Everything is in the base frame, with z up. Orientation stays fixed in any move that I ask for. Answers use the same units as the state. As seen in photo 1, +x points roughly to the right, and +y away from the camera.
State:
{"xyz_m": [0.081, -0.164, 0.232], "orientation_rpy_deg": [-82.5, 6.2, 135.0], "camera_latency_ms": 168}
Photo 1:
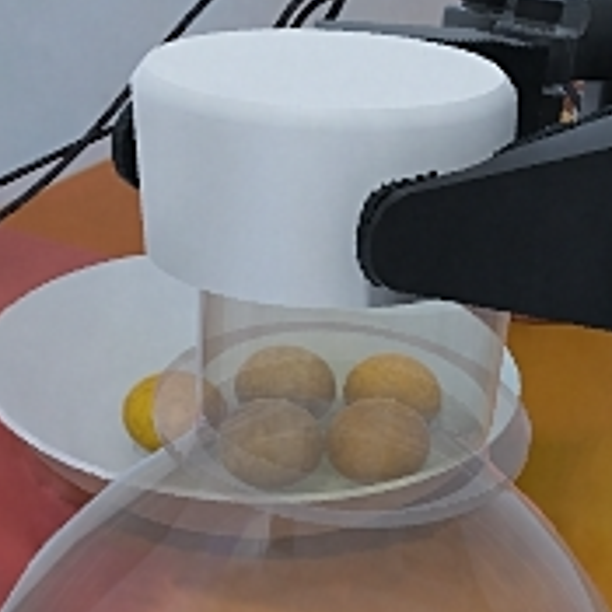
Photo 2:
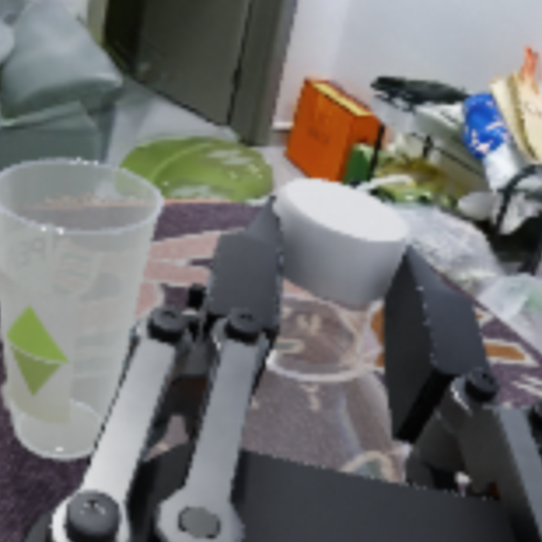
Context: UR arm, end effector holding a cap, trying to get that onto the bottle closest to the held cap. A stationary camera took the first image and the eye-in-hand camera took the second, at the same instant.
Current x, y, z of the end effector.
[0.081, -0.164, 0.232]

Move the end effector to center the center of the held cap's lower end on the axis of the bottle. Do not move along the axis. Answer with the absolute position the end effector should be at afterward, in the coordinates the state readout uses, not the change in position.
[0.084, -0.163, 0.232]
